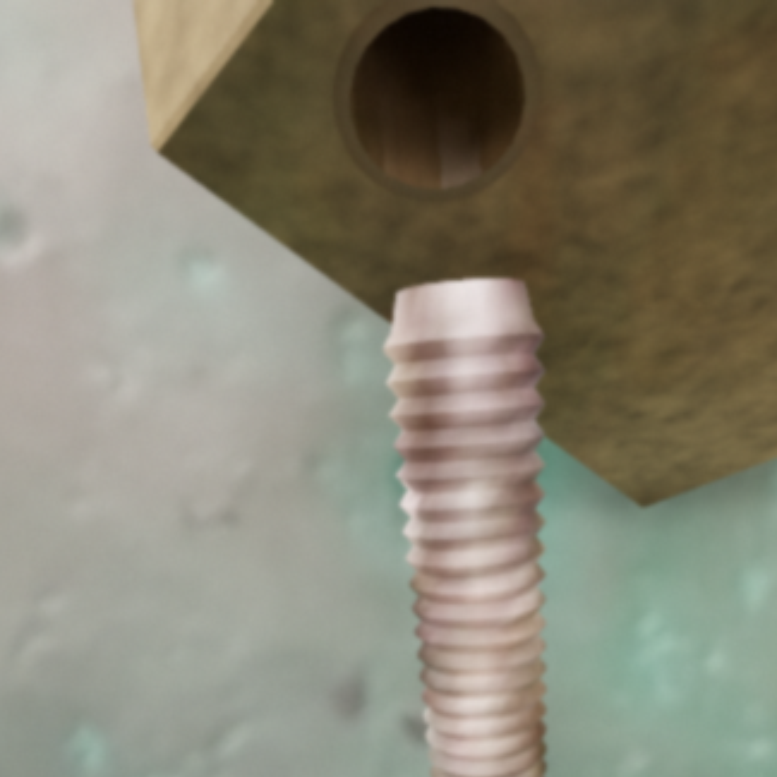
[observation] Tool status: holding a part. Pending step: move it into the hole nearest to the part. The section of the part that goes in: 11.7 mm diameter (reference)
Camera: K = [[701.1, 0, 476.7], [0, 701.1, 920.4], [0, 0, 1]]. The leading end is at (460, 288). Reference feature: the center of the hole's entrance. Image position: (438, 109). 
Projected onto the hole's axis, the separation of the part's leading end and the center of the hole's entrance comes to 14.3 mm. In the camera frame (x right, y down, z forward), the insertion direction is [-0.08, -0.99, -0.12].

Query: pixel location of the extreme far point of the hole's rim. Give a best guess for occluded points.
(444, 188)

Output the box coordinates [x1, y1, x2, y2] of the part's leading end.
[389, 277, 531, 298]

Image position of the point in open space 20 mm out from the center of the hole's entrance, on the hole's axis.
(461, 407)

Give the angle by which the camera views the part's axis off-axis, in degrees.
85

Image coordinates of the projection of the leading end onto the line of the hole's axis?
(455, 325)

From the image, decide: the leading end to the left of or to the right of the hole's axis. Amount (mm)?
1 mm right

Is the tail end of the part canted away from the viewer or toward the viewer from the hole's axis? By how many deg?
30 degrees away

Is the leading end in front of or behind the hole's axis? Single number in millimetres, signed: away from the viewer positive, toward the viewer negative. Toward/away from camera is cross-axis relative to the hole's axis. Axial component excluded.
-3

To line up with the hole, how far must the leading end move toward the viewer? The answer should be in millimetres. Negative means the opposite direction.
-3
